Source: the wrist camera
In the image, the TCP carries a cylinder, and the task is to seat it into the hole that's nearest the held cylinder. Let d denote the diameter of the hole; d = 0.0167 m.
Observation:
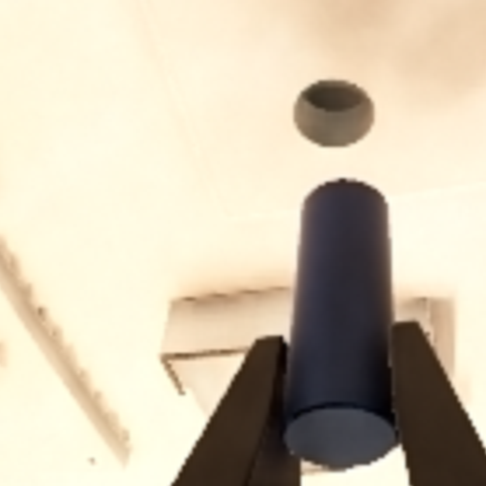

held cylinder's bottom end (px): (345, 212)
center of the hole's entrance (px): (334, 114)
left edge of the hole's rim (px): (292, 114)
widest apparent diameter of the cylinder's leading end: 88 px
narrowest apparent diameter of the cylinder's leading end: 68 px
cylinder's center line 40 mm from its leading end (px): (341, 388)
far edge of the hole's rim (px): (333, 147)
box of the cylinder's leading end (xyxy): [301, 177, 389, 245]
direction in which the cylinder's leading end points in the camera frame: [0.03, -0.55, 0.83]
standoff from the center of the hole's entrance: 26.2 mm
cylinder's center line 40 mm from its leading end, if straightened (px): (343, 394)
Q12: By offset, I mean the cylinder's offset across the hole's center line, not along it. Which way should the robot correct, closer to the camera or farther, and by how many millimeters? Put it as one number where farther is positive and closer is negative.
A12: -3.5 mm
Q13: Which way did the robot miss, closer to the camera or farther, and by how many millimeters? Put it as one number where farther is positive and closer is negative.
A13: +3.5 mm
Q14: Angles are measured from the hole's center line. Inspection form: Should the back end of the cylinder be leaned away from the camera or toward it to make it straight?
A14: The back end should be leaned 2.0° away from the camera.
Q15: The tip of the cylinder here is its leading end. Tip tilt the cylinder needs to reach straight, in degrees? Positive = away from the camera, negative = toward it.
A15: -2.0°
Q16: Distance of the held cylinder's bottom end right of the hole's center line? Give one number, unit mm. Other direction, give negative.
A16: +2.5
